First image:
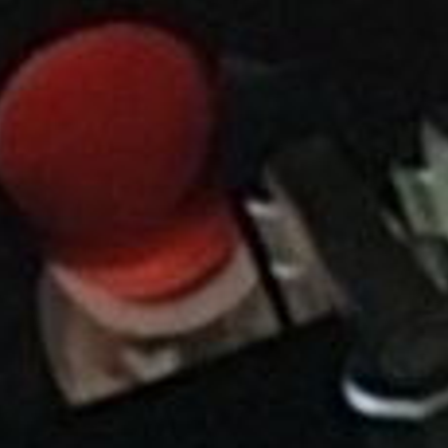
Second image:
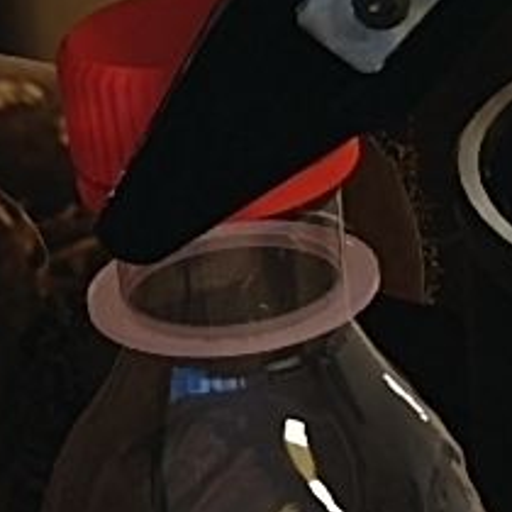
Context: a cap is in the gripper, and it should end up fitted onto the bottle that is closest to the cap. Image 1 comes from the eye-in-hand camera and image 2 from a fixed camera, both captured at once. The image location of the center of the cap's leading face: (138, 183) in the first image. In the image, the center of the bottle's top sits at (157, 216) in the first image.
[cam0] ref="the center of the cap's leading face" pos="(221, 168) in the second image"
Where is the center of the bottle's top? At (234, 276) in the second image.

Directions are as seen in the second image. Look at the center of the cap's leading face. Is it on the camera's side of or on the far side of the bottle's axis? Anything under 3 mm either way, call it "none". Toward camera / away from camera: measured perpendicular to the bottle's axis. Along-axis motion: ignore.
none
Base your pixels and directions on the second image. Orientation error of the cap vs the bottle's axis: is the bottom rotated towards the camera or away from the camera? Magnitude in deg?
0°
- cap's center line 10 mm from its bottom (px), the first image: (117, 153)
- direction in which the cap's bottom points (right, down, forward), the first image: [0.29, 0.53, 0.80]
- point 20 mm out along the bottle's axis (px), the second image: (218, 113)
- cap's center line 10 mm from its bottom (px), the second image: (207, 85)
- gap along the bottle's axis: 13 mm
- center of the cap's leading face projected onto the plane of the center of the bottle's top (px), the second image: (231, 275)
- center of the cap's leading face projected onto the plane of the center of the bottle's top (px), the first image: (159, 213)
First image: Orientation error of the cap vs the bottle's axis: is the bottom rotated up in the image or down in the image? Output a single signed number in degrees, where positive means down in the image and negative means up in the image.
+3
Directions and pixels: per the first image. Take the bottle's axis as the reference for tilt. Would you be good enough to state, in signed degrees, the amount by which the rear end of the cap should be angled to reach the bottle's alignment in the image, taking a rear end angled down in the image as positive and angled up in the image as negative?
+3°
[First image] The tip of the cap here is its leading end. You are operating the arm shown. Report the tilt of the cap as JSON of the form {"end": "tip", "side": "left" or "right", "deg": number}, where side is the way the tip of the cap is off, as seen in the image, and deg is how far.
{"end": "tip", "side": "right", "deg": 2}
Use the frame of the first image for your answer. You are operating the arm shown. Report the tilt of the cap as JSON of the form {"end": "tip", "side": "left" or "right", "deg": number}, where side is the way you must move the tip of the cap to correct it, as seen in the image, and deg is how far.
{"end": "tip", "side": "left", "deg": 2}
